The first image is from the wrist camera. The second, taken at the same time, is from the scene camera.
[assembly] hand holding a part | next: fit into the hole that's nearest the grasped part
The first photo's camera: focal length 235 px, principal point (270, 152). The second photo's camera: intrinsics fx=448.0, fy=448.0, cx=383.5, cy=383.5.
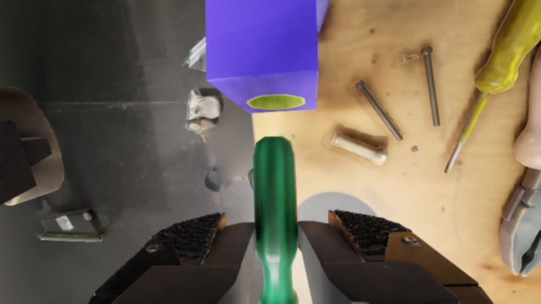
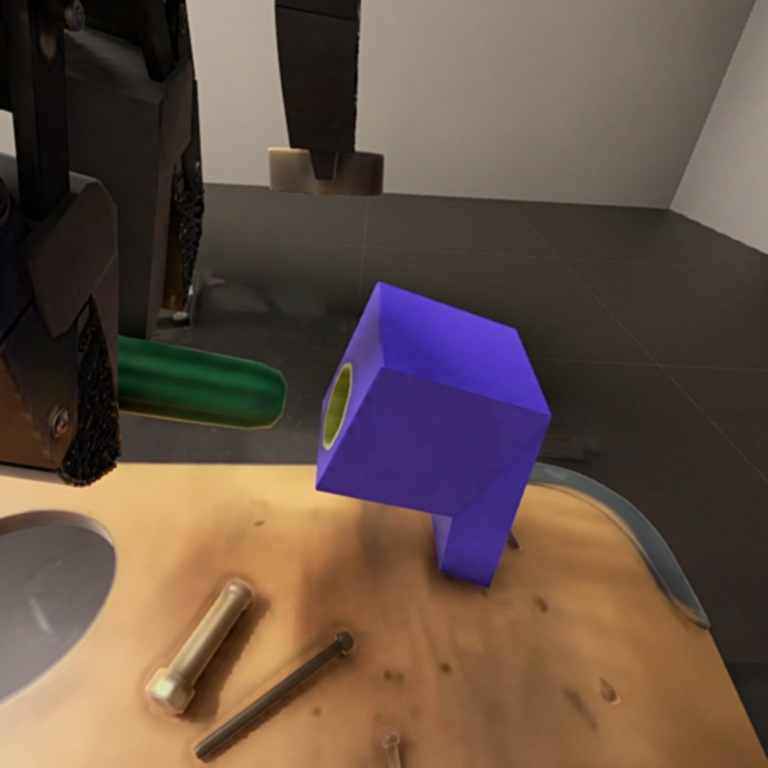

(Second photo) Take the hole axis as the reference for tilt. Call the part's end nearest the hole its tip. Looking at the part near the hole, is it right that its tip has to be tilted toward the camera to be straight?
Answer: No
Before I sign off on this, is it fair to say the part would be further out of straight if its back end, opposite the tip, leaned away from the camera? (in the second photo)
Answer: Yes
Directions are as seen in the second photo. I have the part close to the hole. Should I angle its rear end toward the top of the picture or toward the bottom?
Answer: Top
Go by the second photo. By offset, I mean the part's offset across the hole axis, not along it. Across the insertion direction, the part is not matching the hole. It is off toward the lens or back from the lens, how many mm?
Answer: Back from the lens, 7 mm.
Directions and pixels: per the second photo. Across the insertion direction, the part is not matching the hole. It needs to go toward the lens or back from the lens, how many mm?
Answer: Toward the lens, 7 mm.
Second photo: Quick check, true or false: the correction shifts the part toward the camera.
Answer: True
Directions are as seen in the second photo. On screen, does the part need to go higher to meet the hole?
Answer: Yes
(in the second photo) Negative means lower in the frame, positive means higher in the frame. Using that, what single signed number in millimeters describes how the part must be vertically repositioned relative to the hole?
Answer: +3 mm
